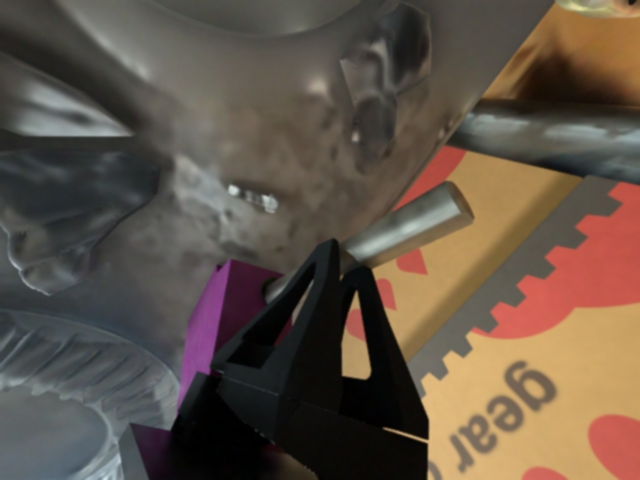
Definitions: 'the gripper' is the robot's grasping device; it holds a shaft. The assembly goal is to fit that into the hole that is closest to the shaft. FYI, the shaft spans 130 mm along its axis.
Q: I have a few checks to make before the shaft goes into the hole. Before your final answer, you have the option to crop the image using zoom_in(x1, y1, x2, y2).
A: zoom_in(220, 250, 320, 350)
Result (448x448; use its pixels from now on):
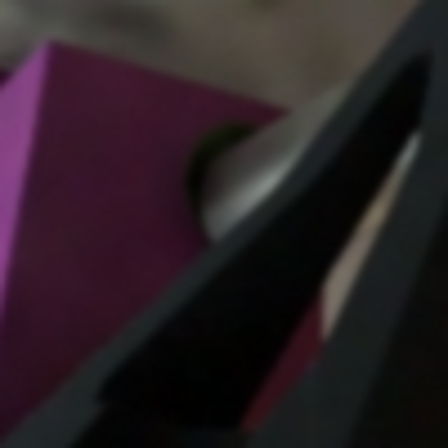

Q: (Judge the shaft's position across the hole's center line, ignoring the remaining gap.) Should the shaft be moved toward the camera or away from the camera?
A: away from the camera

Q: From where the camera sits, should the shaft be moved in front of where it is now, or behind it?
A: behind

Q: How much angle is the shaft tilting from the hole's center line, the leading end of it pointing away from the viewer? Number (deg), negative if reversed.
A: -2

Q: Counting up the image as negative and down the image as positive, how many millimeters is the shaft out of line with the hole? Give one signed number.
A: +3.4 mm

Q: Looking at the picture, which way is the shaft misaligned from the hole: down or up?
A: Down
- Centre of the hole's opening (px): (247,186)
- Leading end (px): (250,210)
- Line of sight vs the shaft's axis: 38°
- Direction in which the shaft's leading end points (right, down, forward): [-0.67, 0.43, 0.60]
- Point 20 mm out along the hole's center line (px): (315,143)
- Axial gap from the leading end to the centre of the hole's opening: 1.5 mm
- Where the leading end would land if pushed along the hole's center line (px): (245,212)
